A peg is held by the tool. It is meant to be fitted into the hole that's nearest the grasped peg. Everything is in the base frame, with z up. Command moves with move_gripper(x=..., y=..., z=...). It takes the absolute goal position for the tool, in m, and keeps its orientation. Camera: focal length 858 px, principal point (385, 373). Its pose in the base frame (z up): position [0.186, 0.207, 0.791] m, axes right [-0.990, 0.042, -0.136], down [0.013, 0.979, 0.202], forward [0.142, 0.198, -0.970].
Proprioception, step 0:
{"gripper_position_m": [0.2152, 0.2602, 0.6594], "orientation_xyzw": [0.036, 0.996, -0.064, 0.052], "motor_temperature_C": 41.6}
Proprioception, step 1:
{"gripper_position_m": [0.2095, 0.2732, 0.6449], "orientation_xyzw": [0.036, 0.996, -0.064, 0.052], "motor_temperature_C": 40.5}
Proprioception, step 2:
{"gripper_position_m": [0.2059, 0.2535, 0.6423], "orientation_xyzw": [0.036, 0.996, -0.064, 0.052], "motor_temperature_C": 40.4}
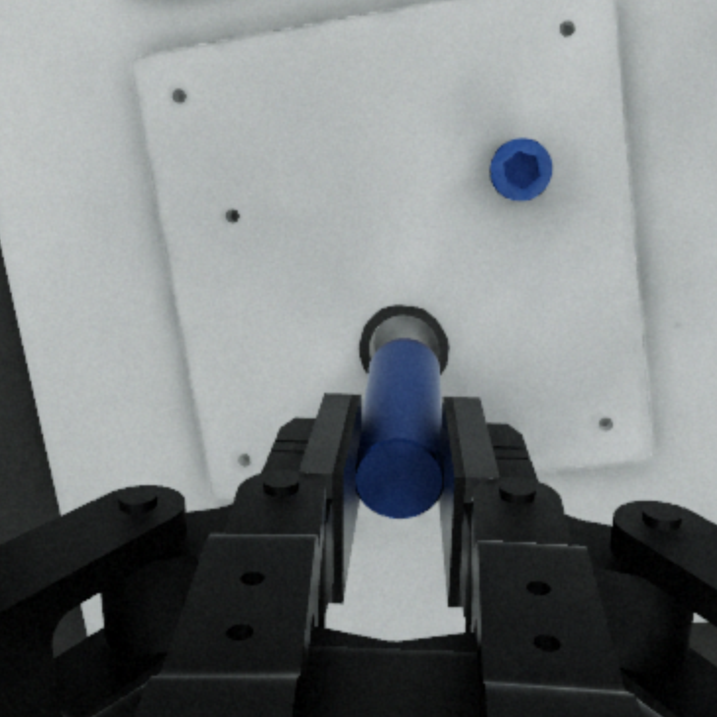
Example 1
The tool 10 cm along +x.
move_gripper(x=0.3059, y=0.2535, z=0.6423)
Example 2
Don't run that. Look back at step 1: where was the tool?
[0.2095, 0.2732, 0.6449]
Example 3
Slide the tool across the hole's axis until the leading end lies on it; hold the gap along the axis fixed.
move_gripper(x=0.2074, y=0.2510, z=0.6423)
